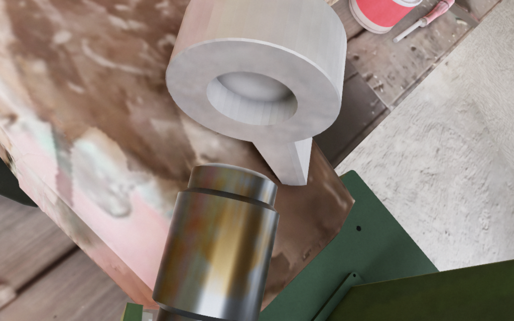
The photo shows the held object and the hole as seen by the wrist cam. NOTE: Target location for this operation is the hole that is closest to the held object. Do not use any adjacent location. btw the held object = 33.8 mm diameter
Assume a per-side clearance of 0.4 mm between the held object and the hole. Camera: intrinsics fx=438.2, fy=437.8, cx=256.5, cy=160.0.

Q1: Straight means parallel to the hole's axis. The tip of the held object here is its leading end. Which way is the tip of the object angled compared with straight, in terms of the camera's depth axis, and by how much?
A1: Toward the camera, 13.5°

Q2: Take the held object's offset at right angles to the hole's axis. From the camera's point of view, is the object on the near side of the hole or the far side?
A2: The near side.

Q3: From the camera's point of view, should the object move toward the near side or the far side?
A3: Toward the far side.

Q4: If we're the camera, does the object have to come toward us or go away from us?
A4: away from us
